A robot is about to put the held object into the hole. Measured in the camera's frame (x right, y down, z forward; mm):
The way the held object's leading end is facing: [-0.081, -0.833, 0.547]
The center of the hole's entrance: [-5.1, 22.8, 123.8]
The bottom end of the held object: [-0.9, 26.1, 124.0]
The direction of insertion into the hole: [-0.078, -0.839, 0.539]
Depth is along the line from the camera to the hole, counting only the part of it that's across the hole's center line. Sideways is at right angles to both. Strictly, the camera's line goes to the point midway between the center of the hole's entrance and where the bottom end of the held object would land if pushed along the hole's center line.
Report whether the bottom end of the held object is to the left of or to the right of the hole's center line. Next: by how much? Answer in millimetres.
4.0 mm right
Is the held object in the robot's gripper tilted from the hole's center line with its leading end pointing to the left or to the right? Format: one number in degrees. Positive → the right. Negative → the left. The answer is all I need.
0
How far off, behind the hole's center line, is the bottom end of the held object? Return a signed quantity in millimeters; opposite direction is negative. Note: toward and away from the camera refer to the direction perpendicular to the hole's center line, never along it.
2.0
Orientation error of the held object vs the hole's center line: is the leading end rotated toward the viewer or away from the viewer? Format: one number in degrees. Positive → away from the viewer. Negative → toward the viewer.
1
